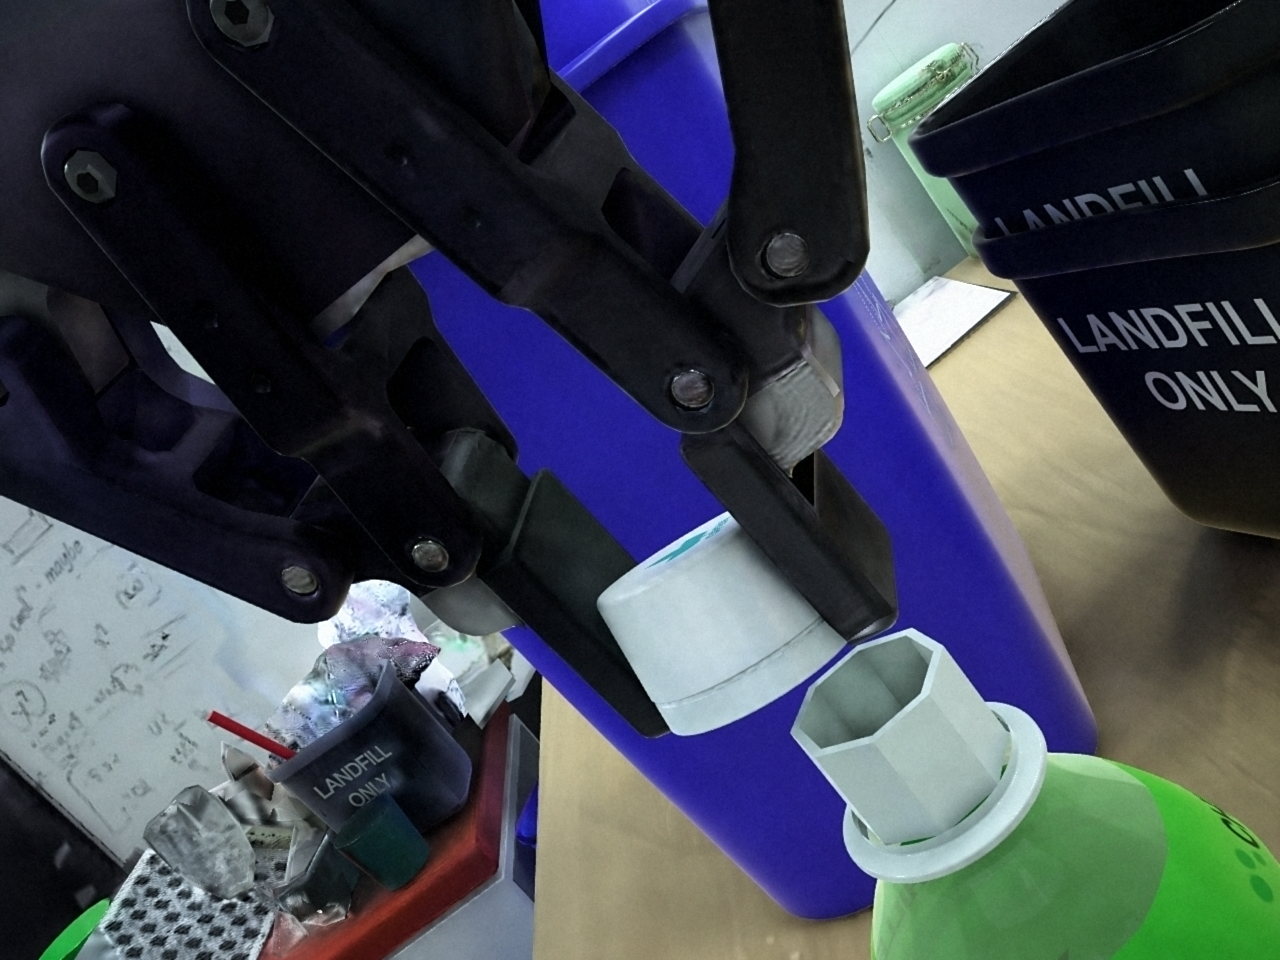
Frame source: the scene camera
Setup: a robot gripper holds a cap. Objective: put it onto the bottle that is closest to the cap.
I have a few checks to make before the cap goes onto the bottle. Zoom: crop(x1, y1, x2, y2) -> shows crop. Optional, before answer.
crop(590, 490, 1000, 900)
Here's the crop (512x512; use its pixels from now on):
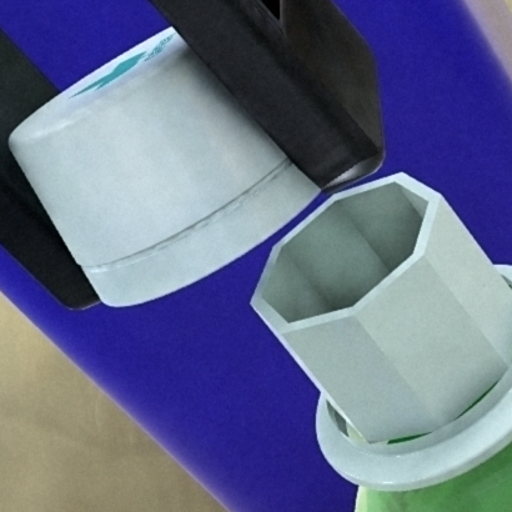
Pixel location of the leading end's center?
[218, 230]
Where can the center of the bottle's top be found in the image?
[344, 249]
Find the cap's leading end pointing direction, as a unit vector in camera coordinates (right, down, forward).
[0.52, 0.85, 0.03]
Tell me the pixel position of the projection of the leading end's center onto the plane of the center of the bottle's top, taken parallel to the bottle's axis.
[272, 299]
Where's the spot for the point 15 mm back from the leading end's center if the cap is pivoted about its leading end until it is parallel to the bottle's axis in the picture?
[137, 129]
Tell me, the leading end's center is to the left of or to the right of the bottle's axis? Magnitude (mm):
9.6 mm left
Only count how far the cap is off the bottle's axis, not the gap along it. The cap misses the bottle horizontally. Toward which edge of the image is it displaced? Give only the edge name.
left
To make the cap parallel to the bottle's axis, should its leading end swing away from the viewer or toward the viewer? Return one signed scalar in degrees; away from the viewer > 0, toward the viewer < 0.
12
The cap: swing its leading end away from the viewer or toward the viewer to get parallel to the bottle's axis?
Away
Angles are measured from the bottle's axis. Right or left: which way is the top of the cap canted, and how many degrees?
Right, 7 degrees
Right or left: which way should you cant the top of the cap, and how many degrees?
Left, 7 degrees
